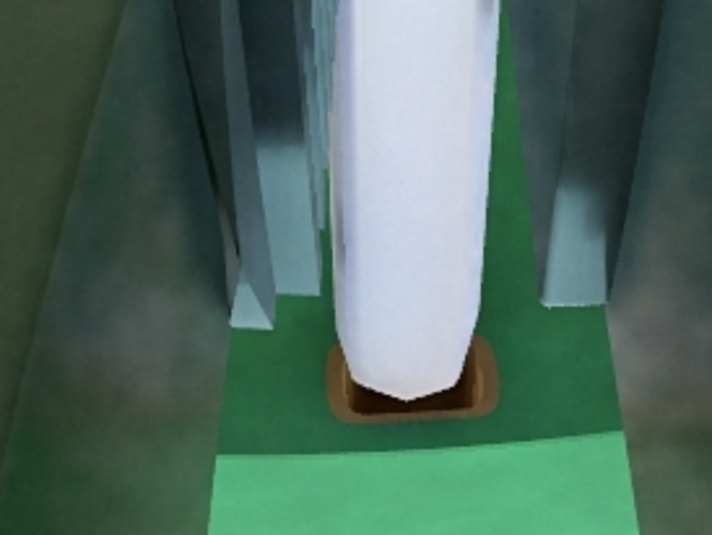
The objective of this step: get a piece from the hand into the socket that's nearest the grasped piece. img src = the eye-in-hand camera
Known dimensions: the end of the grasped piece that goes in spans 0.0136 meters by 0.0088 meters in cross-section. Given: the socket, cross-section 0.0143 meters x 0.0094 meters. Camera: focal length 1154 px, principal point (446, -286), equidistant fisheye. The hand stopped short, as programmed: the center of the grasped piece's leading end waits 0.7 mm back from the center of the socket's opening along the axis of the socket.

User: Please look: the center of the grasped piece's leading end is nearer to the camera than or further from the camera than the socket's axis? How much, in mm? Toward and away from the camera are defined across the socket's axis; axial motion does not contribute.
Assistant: 1 mm nearer
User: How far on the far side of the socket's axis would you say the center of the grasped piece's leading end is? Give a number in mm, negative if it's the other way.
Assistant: -1
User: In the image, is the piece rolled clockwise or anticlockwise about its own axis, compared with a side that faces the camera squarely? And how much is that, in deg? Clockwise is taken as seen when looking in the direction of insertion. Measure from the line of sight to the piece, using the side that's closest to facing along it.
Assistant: 6 degrees anticlockwise
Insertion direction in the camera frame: [-0.01, 0.94, 0.33]
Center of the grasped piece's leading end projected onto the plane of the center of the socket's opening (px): (409, 381)
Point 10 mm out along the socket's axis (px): (411, 316)
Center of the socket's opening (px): (412, 377)
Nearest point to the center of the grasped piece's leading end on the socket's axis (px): (412, 373)
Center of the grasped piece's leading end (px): (409, 377)
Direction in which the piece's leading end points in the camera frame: [-0.03, 0.95, 0.31]
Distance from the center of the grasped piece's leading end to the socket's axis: 1 mm
